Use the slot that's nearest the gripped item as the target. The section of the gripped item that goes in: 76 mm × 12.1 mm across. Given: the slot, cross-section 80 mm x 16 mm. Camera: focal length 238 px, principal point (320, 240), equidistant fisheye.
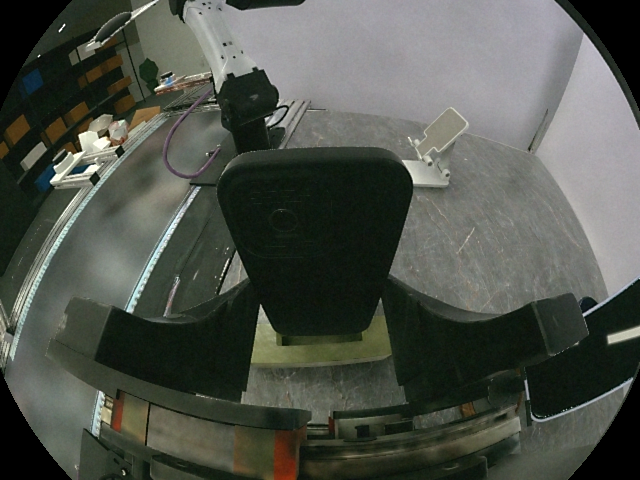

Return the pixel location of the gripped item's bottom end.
(321, 329)
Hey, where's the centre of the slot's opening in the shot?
(321, 335)
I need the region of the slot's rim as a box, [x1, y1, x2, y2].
[276, 322, 368, 346]
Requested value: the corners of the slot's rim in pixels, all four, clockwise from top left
(276, 328), (366, 322), (368, 339), (276, 346)
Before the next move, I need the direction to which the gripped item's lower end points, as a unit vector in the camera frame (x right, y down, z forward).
[0.03, 0.69, 0.72]
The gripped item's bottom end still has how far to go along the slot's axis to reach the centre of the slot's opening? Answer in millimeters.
Unclear when looking along the axis: probably 4 to 26 mm. A look from the side would help.
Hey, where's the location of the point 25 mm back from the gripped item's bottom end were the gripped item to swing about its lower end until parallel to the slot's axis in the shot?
(321, 321)
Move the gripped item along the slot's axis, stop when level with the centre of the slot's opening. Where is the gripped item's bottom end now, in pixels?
(321, 332)
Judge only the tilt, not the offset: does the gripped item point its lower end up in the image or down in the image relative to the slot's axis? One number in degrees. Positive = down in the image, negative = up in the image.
7
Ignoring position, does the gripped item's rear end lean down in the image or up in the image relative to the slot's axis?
up
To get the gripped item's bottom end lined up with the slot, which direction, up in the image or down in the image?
down
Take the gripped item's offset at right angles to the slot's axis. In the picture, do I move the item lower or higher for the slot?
Move it lower in the picture.
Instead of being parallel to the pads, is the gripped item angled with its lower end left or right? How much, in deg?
right, 1 degree
